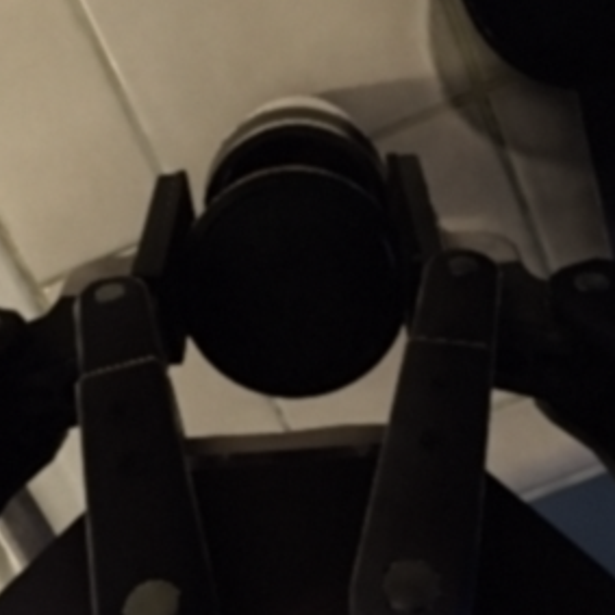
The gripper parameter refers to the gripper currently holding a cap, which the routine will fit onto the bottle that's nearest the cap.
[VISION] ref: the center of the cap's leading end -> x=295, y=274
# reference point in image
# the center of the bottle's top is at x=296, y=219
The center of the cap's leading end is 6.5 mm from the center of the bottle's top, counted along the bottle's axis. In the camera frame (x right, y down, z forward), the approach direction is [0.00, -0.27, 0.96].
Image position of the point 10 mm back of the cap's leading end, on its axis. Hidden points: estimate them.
x=293, y=285

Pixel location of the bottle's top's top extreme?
x=296, y=122

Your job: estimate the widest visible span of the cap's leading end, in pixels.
216

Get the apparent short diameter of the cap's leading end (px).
210

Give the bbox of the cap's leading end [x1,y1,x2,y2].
[188, 166, 403, 377]

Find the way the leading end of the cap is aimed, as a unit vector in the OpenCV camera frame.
[0.01, -0.21, 0.98]

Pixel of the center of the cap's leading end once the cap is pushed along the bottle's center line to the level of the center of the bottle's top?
x=295, y=267

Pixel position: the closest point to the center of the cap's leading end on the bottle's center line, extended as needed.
x=296, y=225

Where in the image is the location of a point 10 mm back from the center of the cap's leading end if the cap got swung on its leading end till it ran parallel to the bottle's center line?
x=294, y=288

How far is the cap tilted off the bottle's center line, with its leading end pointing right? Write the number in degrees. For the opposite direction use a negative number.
1

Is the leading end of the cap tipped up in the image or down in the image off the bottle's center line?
down

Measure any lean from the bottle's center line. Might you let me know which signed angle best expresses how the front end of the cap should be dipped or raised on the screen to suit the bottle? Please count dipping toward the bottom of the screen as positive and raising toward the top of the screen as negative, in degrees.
-4°

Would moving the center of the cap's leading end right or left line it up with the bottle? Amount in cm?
0.04 cm right

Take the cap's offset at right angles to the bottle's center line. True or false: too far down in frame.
True

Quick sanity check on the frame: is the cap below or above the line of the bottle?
Below
